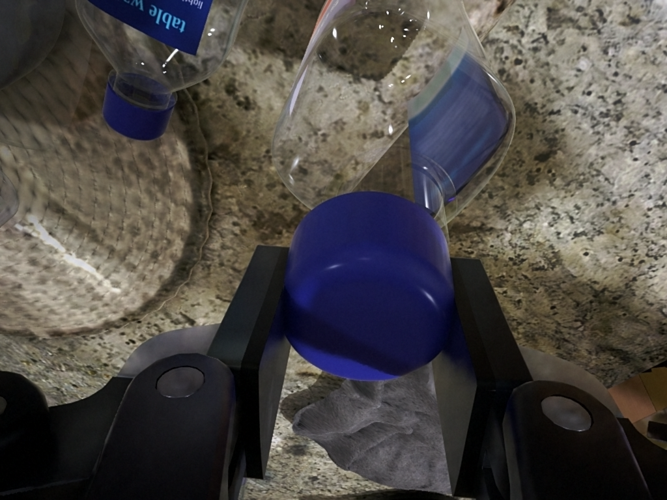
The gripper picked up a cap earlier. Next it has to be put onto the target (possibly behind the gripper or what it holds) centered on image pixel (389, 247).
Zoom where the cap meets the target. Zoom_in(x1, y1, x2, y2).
zoom_in(180, 50, 500, 370)
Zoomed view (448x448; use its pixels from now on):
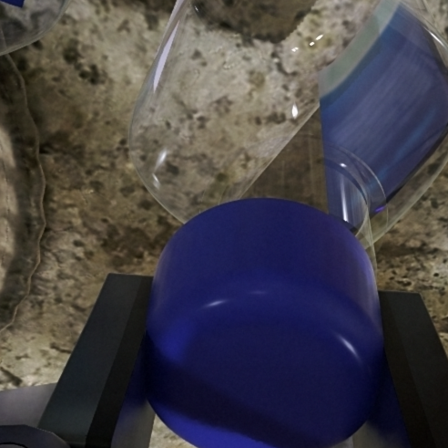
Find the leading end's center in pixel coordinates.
[263, 293]
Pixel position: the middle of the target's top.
[292, 276]
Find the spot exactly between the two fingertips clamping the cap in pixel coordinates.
[257, 341]
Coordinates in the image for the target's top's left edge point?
[209, 274]
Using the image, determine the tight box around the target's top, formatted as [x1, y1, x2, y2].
[210, 207, 376, 335]
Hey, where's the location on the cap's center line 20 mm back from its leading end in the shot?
[259, 394]
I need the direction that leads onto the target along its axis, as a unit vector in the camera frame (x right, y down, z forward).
[0.08, -0.64, 0.76]
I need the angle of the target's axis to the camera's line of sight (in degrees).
39.4°
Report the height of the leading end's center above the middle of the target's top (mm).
7.8 mm
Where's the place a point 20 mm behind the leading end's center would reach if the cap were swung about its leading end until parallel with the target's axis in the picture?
[258, 402]
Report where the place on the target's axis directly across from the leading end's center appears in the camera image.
[292, 310]
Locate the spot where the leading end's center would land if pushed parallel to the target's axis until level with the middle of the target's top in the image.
[264, 259]
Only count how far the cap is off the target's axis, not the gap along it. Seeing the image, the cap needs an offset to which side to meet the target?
The right
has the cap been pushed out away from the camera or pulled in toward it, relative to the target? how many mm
pulled in toward the camera, 3.2 mm
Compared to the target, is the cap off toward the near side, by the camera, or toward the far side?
Toward the near side, 3.2 mm.
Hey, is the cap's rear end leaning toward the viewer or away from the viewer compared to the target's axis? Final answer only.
toward
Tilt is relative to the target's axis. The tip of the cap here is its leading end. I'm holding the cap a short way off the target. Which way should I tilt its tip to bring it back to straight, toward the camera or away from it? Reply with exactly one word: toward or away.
toward
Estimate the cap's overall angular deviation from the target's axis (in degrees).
3.8°
